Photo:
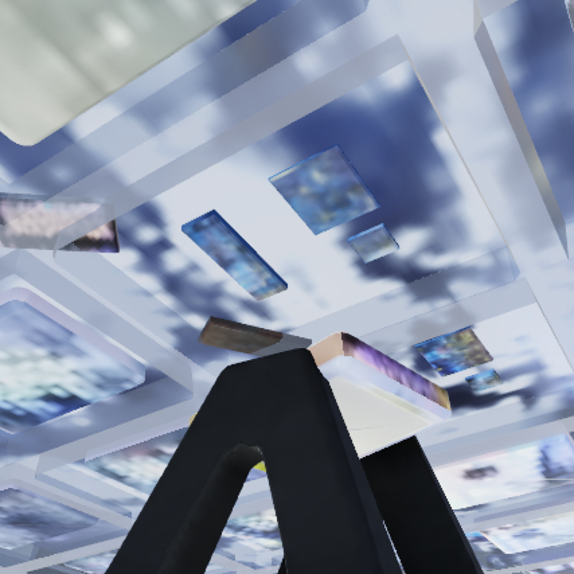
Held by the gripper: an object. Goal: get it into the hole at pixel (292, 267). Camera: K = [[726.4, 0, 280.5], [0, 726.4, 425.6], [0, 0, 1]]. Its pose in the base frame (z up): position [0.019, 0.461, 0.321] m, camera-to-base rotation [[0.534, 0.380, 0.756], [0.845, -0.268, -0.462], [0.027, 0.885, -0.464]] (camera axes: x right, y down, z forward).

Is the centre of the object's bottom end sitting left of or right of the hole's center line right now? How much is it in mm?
right, 2.3 mm

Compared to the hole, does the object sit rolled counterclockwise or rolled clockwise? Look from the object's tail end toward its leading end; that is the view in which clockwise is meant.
counterclockwise

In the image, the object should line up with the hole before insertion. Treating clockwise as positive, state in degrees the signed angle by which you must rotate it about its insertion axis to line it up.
+12°

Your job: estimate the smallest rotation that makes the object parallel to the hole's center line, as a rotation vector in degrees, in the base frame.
[2, -1, 0]

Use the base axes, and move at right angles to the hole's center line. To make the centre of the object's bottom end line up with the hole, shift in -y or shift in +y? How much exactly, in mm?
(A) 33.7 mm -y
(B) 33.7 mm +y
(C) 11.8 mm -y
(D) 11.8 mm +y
D

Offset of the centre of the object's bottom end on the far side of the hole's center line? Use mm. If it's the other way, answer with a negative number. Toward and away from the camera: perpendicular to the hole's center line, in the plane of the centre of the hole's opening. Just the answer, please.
+28.6

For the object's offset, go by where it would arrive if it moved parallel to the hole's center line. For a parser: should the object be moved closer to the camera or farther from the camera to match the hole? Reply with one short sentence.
It should be moved closer to the camera.

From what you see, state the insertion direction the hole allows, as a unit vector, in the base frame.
[0.00, 0.00, -1.00]

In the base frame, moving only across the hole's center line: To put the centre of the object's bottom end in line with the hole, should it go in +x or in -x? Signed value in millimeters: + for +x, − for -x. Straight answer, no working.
-26.1

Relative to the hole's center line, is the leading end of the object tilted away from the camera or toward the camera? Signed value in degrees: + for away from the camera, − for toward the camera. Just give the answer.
0
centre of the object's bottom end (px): (316, 402)
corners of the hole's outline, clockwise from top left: (44, 255), (408, 58), (524, 278), (226, 385)
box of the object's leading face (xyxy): [183, 324, 451, 459]
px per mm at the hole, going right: 8.2
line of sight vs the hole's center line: 50°
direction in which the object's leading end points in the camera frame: [-0.06, -0.89, 0.46]
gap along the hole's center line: 3.1 mm
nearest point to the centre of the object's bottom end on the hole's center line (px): (293, 287)
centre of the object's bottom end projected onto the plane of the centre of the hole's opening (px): (315, 385)
